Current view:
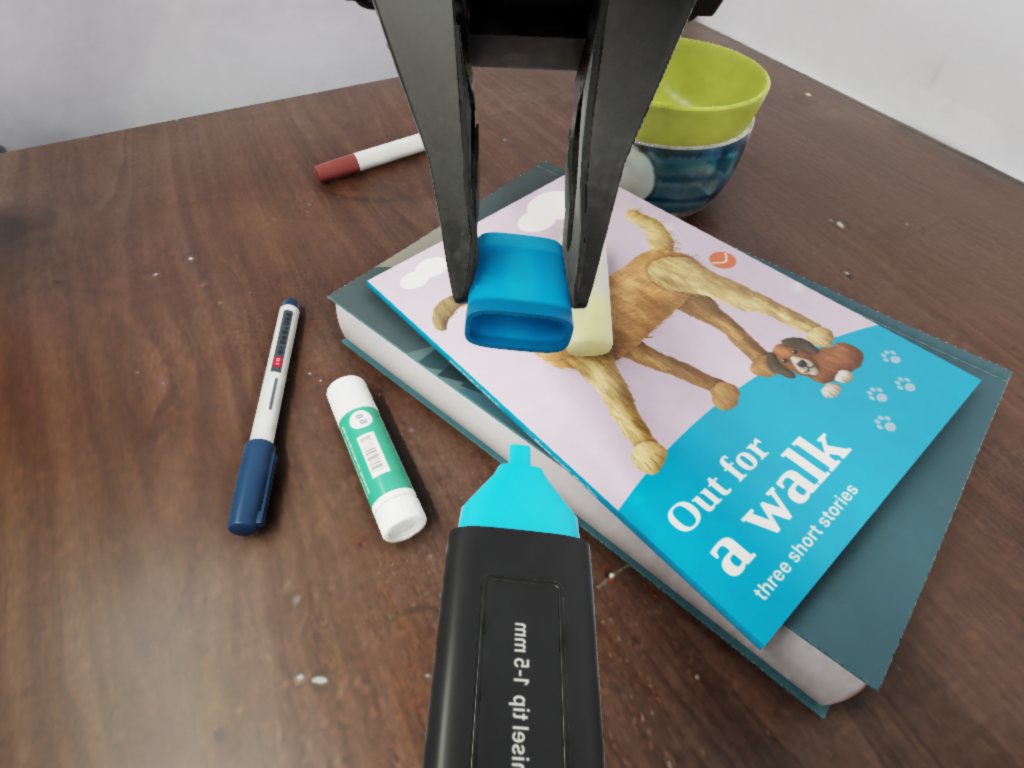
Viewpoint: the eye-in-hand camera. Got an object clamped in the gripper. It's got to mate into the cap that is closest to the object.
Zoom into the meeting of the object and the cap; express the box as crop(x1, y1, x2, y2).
crop(300, 230, 730, 660)
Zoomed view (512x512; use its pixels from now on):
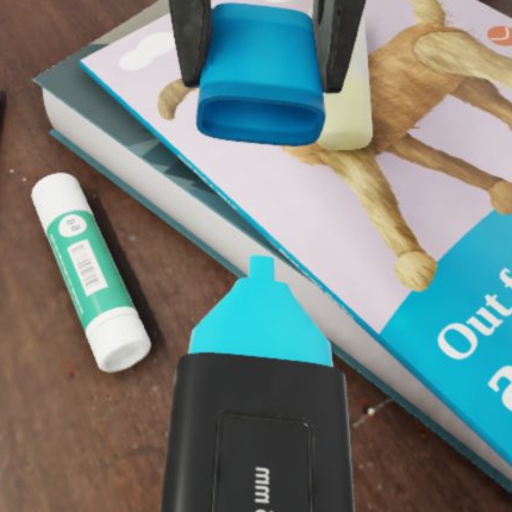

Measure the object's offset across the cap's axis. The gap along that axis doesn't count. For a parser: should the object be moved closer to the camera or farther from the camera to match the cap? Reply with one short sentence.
It should be moved closer to the camera.

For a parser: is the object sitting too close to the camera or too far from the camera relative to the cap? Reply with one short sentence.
It is too far from the camera.

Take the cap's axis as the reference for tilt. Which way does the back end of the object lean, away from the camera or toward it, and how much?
Toward the camera, 7 degrees.

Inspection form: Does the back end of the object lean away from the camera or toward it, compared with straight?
The back end leans 7° toward the camera.

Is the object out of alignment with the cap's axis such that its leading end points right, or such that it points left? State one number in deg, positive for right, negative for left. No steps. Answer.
1

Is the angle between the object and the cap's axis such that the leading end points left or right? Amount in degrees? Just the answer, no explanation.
1 degree right
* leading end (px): (261,256)
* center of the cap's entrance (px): (260,122)
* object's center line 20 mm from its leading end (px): (259,349)
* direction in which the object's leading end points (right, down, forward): [0.03, -0.70, 0.71]
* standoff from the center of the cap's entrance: 29.4 mm
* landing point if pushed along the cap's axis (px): (261,140)
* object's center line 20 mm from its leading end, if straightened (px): (262,356)
